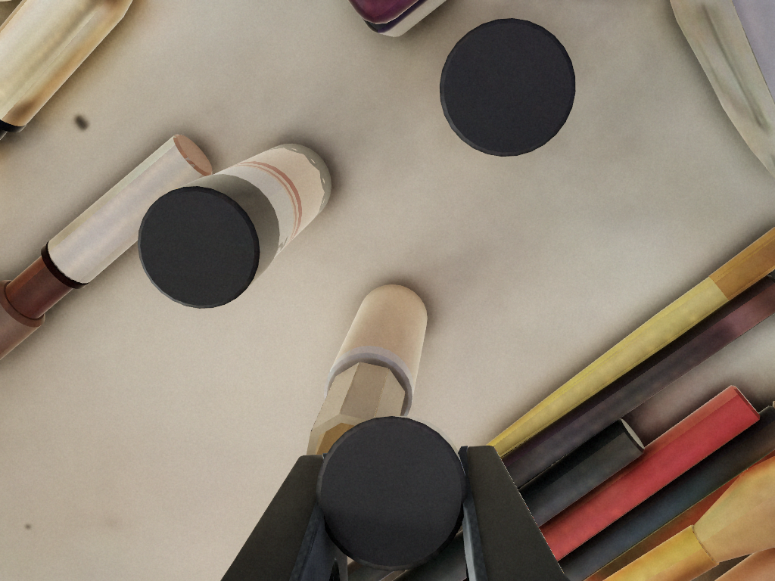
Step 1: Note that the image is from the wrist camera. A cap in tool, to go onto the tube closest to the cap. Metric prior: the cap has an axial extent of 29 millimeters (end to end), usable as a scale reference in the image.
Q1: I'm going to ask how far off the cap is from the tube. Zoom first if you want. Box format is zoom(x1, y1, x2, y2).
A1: zoom(170, 201, 550, 581)
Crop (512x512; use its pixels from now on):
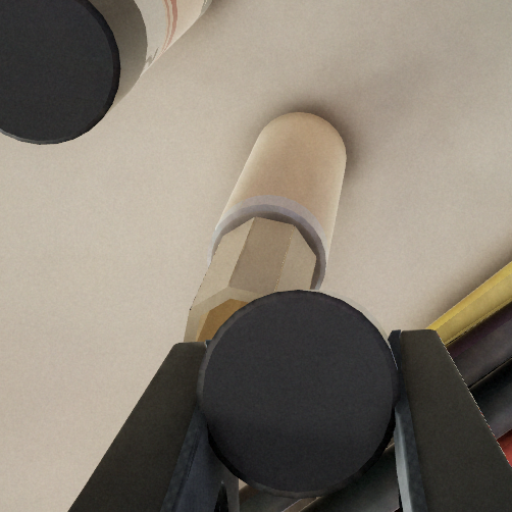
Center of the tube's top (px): (239, 342)
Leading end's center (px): (314, 371)
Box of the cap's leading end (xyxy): [234, 290, 395, 455]
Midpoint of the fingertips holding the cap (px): (311, 378)
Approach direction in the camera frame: [0.10, -0.25, 0.96]
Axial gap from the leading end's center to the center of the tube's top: 0.0048 m
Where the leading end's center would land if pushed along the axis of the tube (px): (317, 353)
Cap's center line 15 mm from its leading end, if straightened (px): (302, 438)
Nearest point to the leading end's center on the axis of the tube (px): (233, 360)
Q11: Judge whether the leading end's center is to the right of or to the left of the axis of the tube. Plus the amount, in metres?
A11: 0.0093 m right
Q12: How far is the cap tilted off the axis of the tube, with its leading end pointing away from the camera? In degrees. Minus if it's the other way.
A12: 22
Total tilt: 23°
